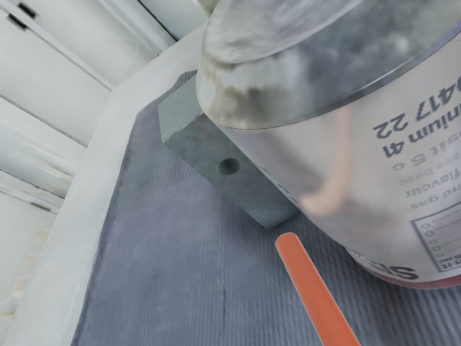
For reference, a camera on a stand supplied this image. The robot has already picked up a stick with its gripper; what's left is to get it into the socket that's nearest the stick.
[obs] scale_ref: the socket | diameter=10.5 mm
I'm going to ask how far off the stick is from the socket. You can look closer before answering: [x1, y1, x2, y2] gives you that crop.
[130, 106, 370, 346]
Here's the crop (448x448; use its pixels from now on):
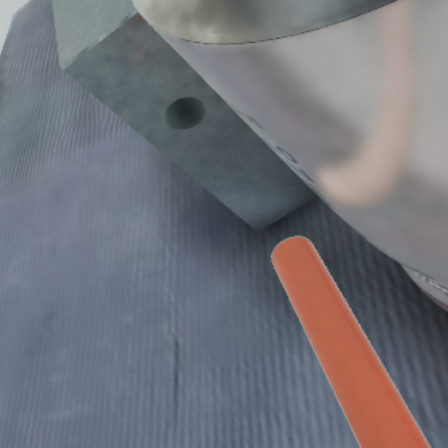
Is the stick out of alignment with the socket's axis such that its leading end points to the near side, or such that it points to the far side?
Far side
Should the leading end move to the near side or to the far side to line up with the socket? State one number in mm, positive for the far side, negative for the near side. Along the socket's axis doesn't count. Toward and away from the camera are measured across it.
2
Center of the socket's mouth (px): (185, 113)
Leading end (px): (291, 252)
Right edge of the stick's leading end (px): (312, 243)
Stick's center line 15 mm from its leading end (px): (326, 318)
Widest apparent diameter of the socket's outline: 42 px
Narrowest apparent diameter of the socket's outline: 31 px
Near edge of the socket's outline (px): (178, 99)
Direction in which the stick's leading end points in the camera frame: [-0.22, -0.53, 0.82]
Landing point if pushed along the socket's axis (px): (220, 92)
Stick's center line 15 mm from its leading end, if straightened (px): (325, 327)
